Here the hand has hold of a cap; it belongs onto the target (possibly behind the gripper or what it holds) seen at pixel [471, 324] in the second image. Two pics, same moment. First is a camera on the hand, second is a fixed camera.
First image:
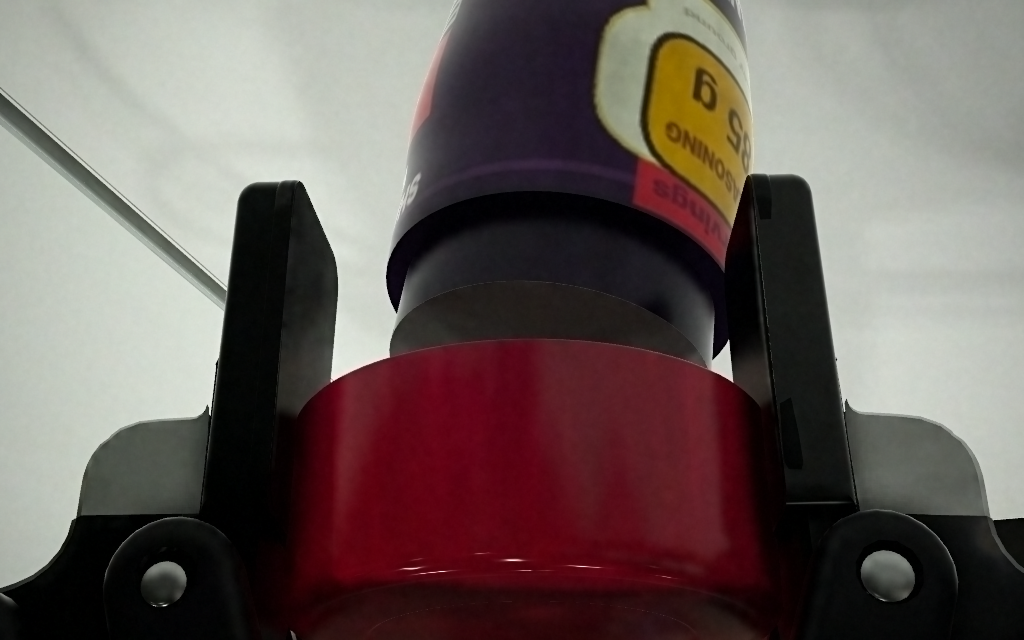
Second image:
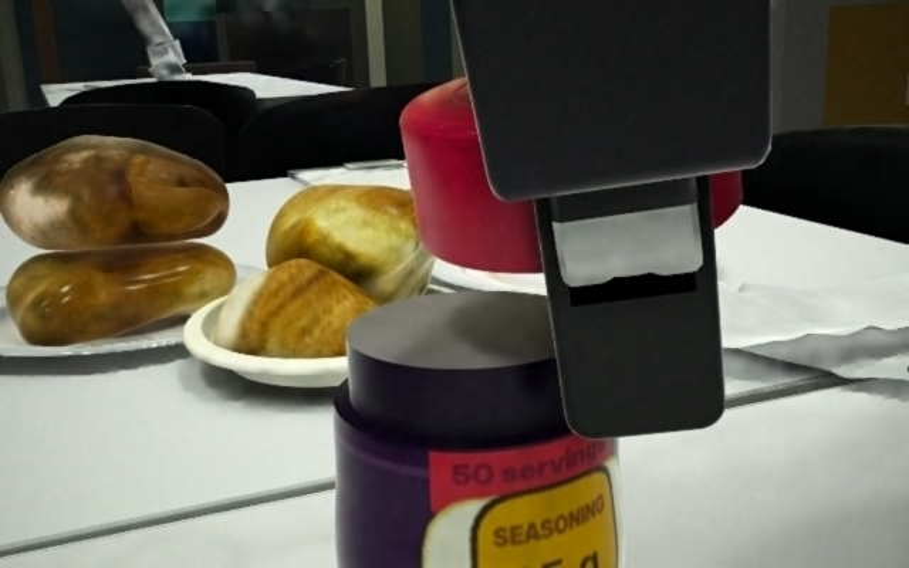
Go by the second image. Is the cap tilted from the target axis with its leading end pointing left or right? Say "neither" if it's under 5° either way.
Right

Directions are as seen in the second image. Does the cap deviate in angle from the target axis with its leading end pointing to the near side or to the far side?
Far side

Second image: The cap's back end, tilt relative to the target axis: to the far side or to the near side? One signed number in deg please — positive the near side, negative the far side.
+7

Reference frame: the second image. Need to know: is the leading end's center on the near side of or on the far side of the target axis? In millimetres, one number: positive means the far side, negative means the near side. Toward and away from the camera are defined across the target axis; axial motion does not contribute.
-1.4

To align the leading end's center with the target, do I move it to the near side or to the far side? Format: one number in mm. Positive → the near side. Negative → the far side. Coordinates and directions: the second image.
-1.4
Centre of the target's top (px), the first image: (547, 378)
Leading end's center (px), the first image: (530, 442)
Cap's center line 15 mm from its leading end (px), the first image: (531, 579)
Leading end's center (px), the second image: (576, 210)
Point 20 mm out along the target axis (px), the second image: (467, 206)
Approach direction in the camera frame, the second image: [0.04, 0.96, 0.26]
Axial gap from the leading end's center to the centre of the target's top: 19.0 mm
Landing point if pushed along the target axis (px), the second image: (577, 325)
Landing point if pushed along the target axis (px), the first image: (551, 300)
